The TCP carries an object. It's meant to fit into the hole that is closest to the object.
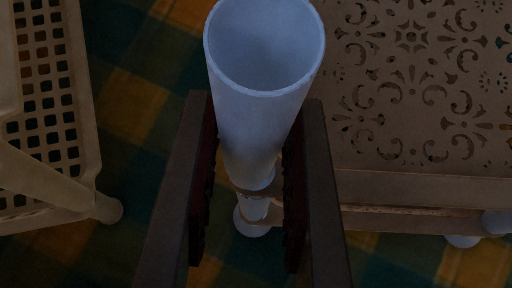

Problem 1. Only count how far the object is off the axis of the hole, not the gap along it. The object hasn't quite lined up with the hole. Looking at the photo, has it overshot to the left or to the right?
It has overshot to the left.

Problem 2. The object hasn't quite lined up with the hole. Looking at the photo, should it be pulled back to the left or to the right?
It should be pulled back to the right.

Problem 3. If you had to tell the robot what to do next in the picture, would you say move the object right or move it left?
I'd say move it right.
